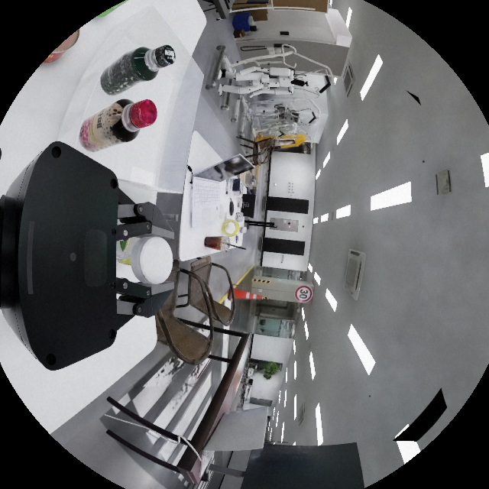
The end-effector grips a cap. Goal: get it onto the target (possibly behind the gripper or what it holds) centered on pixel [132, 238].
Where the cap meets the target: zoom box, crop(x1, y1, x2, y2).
crop(90, 200, 230, 340)
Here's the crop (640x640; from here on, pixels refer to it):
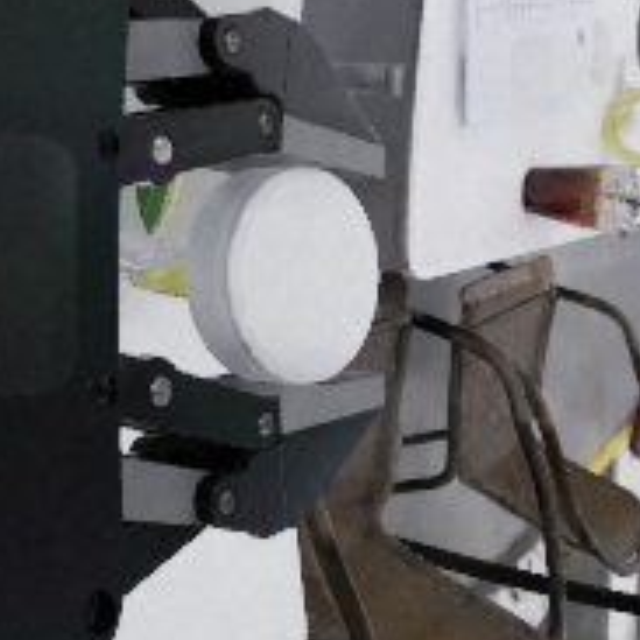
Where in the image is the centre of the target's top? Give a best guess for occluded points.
(195, 177)
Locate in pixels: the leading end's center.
(267, 274)
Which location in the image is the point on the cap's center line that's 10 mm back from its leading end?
(304, 275)
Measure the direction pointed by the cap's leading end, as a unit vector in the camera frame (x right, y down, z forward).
[-0.95, 0.04, 0.32]
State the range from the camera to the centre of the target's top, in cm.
17.3 cm
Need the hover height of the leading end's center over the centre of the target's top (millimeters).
18
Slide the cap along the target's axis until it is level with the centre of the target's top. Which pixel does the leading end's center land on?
(199, 260)
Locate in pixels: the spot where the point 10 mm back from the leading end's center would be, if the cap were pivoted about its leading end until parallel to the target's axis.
(308, 282)
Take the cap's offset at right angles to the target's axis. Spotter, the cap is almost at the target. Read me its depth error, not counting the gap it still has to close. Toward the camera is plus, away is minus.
-5 mm
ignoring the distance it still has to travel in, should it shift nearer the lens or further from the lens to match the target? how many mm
nearer the lens, 5 mm
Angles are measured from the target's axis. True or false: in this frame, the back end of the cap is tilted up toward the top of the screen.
True
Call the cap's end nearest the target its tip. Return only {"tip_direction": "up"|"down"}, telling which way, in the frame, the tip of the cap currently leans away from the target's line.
{"tip_direction": "down"}
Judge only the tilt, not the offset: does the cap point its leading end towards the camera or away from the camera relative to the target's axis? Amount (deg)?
9 degrees away
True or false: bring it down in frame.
False
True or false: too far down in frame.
True
